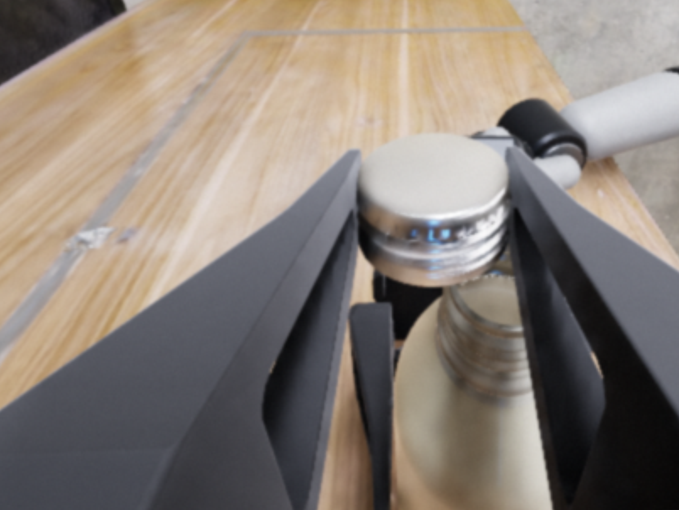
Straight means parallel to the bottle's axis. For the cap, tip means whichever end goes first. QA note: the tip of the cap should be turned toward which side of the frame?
Left
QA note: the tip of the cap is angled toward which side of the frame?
Right
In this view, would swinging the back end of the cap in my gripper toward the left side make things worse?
Yes
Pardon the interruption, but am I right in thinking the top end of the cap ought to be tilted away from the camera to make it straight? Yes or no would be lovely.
No
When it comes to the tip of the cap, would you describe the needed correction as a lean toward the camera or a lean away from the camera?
Away
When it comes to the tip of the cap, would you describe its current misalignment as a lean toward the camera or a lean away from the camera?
Toward
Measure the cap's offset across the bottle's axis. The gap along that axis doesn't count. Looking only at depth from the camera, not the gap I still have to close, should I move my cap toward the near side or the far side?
Toward the far side.
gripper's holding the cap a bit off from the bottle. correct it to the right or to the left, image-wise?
to the right
